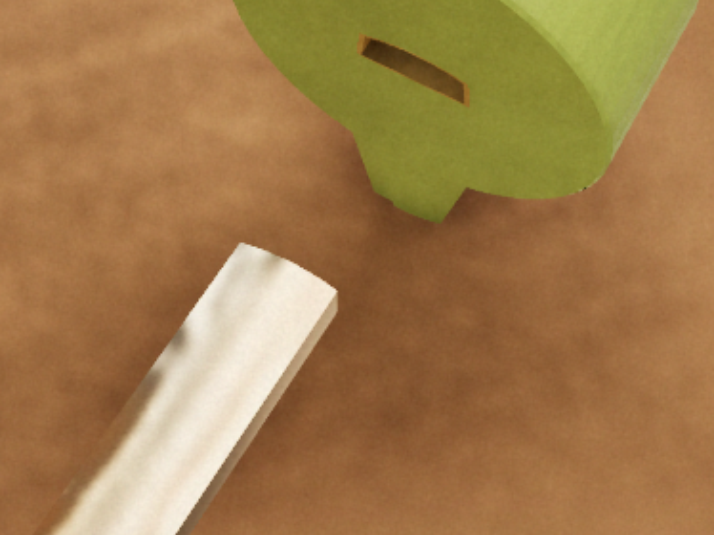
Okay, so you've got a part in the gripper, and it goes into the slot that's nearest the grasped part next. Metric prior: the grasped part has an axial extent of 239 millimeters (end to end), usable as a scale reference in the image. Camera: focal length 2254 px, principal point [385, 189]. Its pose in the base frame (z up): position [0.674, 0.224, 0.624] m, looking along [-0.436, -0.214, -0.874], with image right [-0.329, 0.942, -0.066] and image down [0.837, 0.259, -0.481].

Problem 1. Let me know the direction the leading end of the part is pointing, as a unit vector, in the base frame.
[-0.97, 0.14, -0.19]
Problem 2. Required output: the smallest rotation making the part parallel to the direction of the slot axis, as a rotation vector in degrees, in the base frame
[2, 11, -1]
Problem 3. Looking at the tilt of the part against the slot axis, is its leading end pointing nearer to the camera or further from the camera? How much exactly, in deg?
11° further
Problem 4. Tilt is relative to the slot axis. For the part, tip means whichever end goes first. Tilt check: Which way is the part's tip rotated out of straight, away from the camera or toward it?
The tip is rotated 11° away from the camera.
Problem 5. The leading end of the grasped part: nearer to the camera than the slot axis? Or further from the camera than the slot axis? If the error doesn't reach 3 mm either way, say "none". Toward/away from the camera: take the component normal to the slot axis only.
none
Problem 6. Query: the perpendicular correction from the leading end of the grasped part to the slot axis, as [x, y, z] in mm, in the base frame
[0.0, -0.2, 0.0]
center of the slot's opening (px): [413, 67]
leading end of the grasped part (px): [287, 273]
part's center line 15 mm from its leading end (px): [219, 372]
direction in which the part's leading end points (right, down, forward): [0.46, -0.69, 0.56]
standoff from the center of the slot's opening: 29.9 mm
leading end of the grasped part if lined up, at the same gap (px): [286, 273]
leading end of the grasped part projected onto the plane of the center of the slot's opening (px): [414, 67]
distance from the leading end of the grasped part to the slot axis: 0.2 mm
